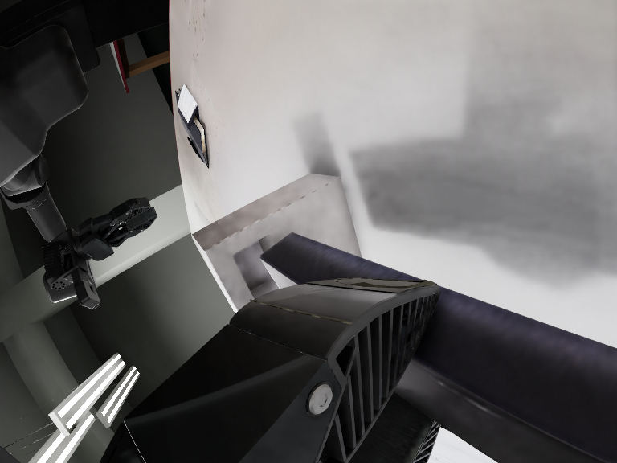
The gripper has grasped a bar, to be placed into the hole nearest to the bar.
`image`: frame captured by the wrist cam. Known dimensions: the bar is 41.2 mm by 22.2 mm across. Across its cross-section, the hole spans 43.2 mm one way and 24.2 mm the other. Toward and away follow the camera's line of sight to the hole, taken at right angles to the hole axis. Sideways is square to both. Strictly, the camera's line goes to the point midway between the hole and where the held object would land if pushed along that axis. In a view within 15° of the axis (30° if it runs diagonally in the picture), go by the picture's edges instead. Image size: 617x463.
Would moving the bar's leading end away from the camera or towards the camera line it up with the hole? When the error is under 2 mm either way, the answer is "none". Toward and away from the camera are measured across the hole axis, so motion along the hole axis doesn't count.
Towards
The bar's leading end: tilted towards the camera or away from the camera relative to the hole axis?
Away
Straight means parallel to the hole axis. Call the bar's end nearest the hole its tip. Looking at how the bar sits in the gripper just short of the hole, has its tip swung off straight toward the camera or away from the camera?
Its tip has swung 6° away from the camera.
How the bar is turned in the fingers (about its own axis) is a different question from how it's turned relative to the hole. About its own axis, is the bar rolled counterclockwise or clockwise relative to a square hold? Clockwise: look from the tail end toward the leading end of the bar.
Counterclockwise
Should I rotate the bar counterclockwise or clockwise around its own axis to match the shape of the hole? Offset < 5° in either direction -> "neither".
Clockwise
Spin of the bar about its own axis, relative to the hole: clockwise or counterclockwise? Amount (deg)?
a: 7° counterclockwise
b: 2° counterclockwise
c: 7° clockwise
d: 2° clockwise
a
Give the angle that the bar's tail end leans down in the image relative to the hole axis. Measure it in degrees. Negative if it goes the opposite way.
-1
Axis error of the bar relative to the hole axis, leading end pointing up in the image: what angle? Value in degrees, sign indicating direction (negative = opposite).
-1
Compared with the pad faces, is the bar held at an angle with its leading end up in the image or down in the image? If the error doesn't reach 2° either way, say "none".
none
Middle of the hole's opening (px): (265, 275)
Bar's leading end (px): (293, 273)
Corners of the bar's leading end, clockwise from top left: (257, 255), (291, 230), (324, 288), (295, 312)
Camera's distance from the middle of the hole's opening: 16.8 cm
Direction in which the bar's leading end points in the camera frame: [-0.48, -0.16, 0.86]
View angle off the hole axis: 33°
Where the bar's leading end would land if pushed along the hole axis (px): (281, 265)
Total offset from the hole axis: 11.2 mm
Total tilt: 6°
